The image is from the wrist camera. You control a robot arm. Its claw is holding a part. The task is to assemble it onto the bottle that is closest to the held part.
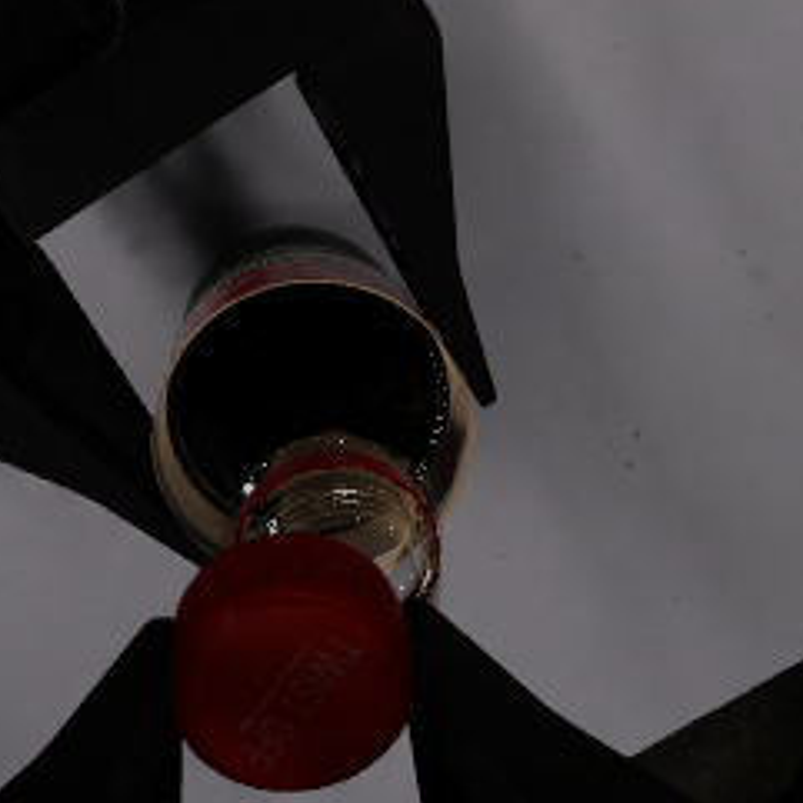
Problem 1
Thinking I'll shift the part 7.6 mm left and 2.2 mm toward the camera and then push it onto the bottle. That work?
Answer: Not yet. That move goes the wrong way. Tilt the part's tail end 2.3° toward the camera, pivoting on its leading end. Move the part 7.6 mm right and 2.2 mm toward the camera. Then guide it straight on.
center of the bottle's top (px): (344, 604)
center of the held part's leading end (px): (288, 632)
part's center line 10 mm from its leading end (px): (293, 684)
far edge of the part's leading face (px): (302, 726)
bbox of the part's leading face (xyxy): [172, 529, 402, 728]
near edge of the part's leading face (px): (274, 530)
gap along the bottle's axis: 1.2 mm
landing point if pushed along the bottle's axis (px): (288, 627)
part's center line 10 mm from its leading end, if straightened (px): (292, 681)
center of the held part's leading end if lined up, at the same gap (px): (345, 609)
